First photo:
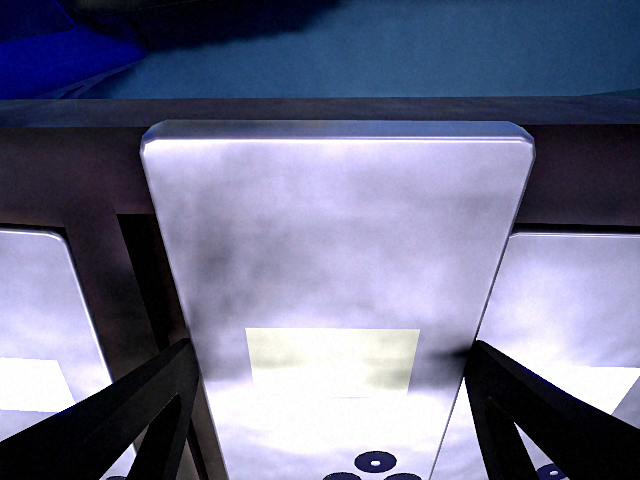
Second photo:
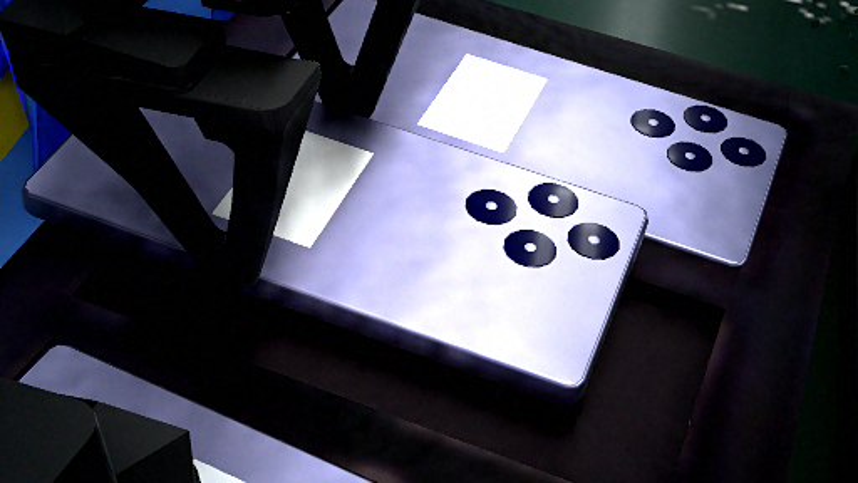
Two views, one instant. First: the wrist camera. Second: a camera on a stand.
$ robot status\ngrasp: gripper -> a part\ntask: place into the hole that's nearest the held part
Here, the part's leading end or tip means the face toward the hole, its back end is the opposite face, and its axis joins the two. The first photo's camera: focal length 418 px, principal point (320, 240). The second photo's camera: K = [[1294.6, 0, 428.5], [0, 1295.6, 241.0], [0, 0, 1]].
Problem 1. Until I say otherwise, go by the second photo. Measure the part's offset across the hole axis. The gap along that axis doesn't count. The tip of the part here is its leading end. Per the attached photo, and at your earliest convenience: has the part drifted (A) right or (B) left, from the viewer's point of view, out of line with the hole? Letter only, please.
B

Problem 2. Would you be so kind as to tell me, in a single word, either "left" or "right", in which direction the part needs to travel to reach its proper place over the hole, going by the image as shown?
right

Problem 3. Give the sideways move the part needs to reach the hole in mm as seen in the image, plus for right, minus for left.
+20.3 mm

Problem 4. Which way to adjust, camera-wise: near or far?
Near.

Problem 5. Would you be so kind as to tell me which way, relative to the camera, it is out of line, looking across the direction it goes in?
Away from the camera
